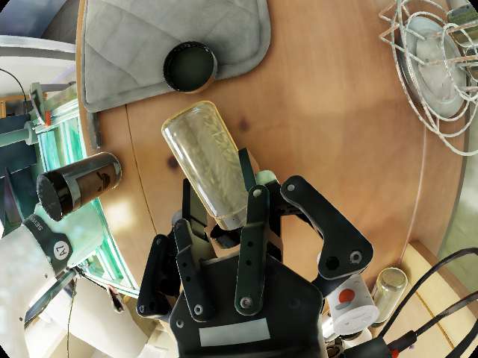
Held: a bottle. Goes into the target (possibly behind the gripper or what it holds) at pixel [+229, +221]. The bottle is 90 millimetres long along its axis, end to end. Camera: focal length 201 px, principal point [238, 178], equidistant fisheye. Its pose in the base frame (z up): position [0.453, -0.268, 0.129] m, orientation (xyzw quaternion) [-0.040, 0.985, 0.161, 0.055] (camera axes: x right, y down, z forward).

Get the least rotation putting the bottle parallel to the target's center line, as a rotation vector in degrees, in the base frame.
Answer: [2, 2, 8]
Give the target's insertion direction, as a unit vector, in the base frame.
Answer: [-0.63, 0.78, 0.01]
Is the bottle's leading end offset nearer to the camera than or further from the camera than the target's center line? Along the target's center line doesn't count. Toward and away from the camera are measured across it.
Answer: Nearer
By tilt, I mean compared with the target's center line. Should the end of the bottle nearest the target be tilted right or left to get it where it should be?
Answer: right
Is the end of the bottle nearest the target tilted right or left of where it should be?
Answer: left
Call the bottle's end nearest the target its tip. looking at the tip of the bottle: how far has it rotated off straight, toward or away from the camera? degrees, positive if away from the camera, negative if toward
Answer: +6.0°
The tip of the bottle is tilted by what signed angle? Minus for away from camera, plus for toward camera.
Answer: -6.0°
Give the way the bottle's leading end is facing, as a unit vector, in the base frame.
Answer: [-0.51, 0.86, -0.04]
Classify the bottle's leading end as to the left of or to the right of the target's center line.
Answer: Right
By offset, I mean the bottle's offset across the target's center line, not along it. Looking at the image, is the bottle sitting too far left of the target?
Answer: No
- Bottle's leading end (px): [241, 214]
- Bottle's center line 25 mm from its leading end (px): [226, 188]
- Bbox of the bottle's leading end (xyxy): [219, 199, 263, 230]
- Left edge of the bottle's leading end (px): [220, 227]
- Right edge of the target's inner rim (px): [247, 207]
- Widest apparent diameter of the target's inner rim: 47 px
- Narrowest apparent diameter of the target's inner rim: 15 px
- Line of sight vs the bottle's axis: 65.3°
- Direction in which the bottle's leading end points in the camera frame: [0.45, 0.85, 0.27]
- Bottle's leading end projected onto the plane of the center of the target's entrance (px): [244, 218]
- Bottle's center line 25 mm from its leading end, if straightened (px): [222, 189]
